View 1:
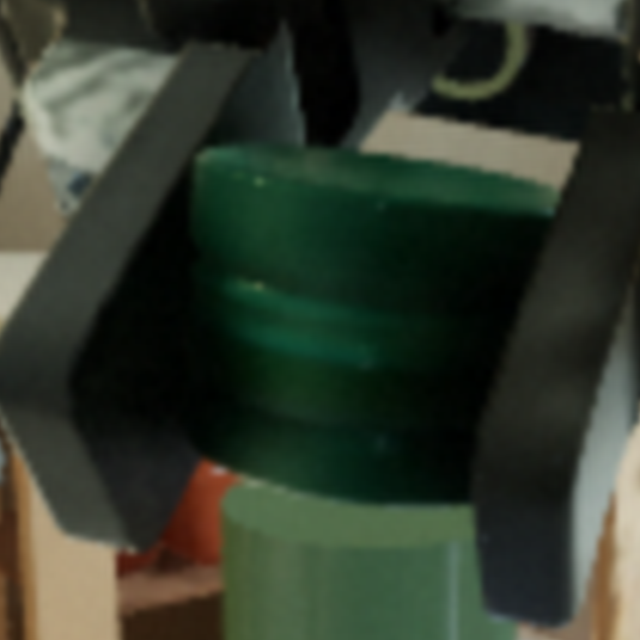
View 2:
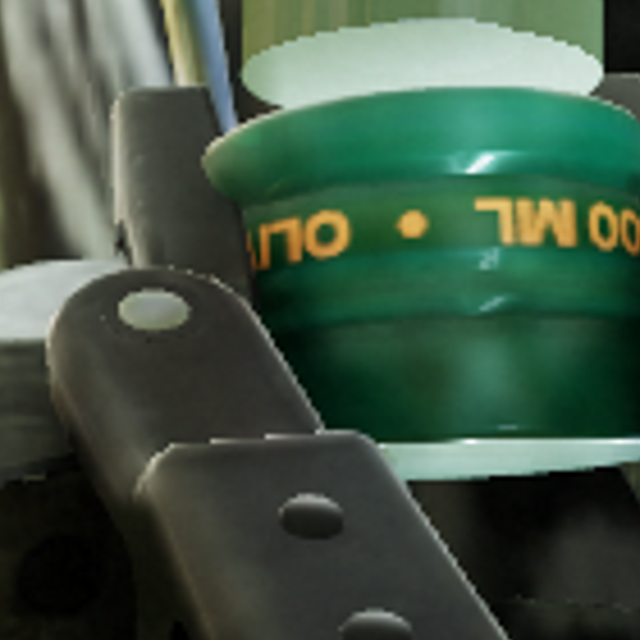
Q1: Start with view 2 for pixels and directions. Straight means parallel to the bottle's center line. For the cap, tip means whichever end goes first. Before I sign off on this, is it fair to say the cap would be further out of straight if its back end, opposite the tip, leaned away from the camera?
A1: Yes
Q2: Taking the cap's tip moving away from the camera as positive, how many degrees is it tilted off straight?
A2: -2°
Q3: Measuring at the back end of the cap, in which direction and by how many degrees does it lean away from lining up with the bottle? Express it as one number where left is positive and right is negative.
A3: -4°
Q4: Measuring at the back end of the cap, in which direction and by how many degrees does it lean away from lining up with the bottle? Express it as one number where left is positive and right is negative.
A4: -4°
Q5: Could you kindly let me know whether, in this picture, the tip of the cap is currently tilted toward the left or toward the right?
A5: The tip is tilted toward the left.
